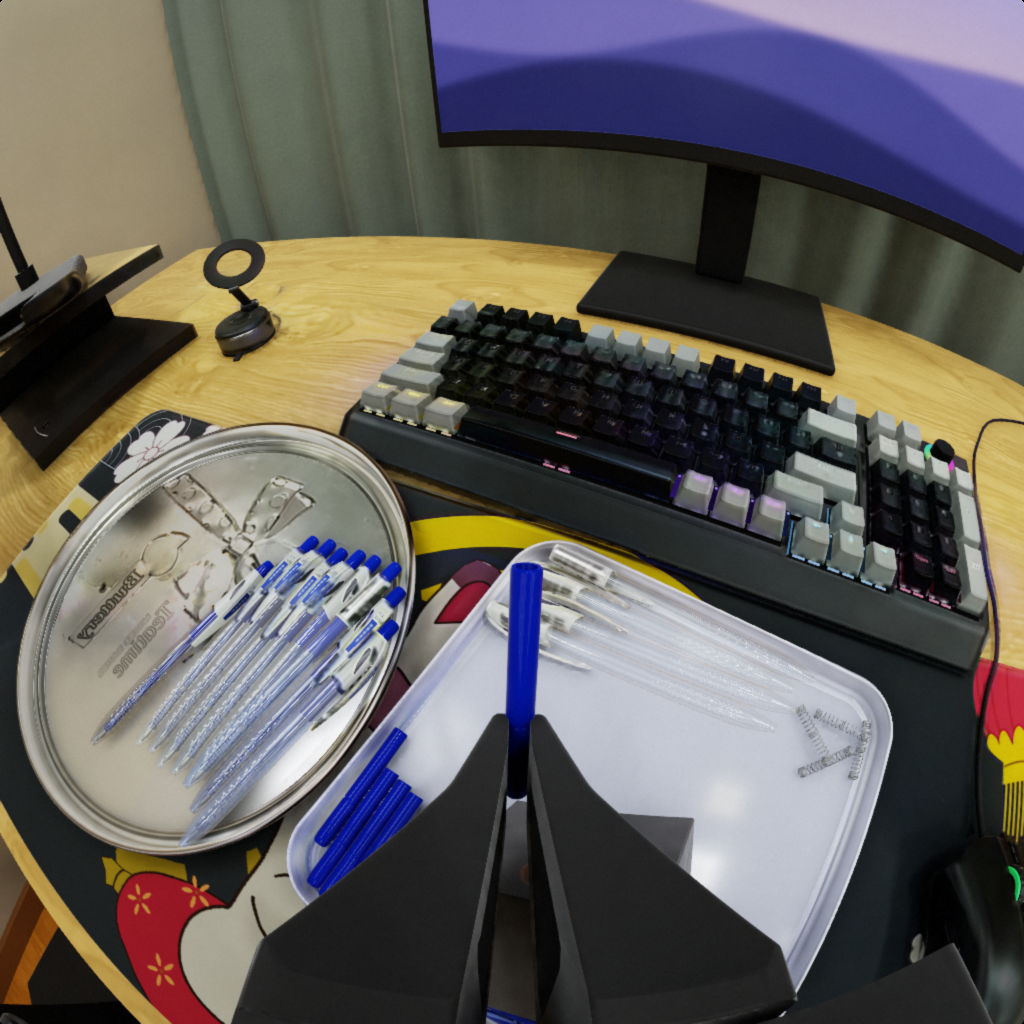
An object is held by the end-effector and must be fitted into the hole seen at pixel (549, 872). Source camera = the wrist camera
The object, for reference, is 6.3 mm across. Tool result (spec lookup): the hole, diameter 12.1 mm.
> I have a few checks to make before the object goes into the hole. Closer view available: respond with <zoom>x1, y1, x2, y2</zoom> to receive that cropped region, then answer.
<zoom>410, 680, 690, 960</zoom>
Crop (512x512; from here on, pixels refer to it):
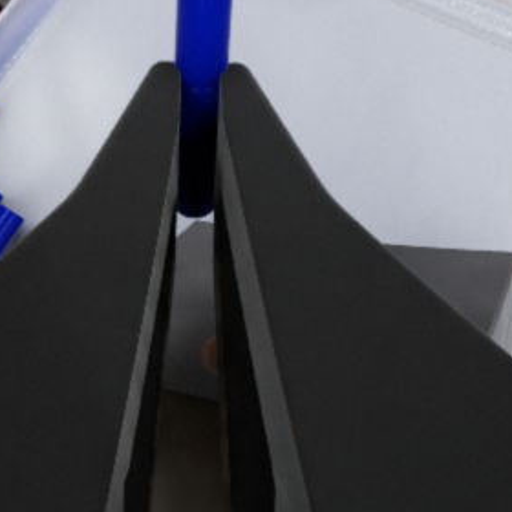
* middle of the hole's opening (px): [254, 351]
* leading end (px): [194, 207]
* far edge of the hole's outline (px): [252, 327]
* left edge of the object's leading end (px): [170, 206]
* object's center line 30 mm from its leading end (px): [203, 13]
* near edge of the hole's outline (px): [257, 378]
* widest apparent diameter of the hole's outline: 97 px
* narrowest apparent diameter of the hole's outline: 50 px
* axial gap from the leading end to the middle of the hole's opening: 19.0 mm
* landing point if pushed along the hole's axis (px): [202, 326]
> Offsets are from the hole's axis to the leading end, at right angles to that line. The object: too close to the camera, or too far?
Too far
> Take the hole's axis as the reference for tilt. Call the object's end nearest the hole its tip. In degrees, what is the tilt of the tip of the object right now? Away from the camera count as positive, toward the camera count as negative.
+18°
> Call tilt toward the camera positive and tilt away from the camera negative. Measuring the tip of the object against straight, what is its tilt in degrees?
-18°
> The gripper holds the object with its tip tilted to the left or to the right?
The tip is tilted to the left.
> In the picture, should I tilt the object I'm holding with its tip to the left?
No
